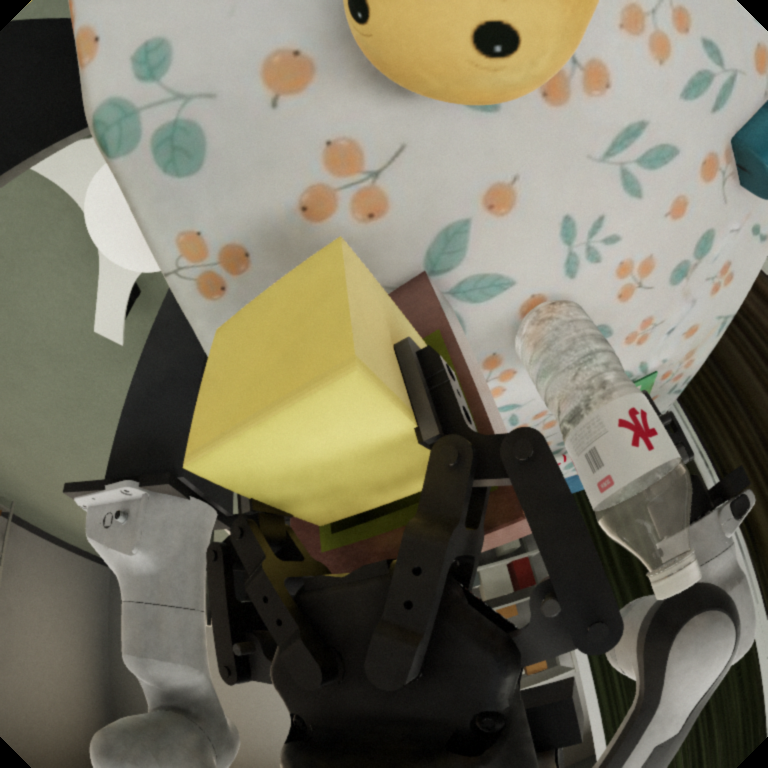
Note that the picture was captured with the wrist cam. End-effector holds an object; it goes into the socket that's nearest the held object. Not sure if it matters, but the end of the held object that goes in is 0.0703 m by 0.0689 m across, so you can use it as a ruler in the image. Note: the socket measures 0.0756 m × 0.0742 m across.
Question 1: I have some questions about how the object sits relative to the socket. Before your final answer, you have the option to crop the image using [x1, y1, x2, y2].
[220, 200, 600, 580]
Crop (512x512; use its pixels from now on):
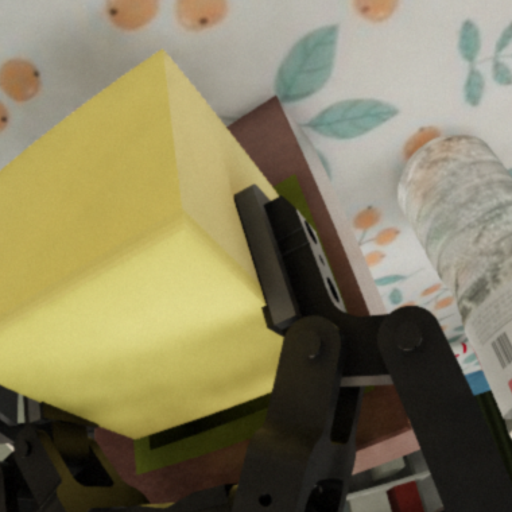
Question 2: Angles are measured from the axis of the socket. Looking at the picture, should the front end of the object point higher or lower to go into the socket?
higher
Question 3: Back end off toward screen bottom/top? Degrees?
Toward screen top, 4°
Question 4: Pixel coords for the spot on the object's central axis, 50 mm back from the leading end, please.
[109, 237]
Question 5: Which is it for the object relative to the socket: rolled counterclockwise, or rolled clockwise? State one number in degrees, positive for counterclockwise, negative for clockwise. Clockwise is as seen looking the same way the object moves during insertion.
0
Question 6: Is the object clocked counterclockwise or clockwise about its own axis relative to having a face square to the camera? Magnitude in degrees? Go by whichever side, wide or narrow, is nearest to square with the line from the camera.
Clockwise, 36°
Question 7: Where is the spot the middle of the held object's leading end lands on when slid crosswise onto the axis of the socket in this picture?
[200, 312]
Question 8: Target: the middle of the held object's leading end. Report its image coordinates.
[210, 315]
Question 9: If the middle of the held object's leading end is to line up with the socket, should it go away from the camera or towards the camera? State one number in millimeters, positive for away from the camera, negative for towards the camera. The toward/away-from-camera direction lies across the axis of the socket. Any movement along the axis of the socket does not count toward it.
+4.8
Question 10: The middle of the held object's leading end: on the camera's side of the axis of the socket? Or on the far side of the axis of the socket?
Camera's side
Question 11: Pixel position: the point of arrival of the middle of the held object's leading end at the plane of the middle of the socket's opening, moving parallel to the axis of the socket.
[228, 326]
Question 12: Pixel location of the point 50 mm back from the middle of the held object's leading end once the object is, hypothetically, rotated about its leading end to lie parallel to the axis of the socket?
[102, 249]
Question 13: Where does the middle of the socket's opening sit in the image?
[218, 322]
